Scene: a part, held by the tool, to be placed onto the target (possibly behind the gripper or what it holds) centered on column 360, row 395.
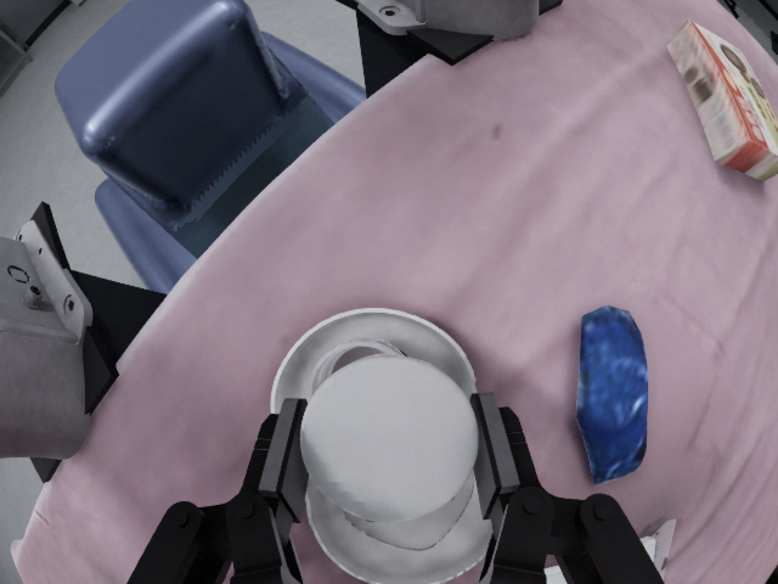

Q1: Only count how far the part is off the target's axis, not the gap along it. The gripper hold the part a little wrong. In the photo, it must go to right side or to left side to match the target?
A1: Left side
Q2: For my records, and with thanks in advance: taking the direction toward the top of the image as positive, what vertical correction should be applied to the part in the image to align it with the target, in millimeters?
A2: +9 mm
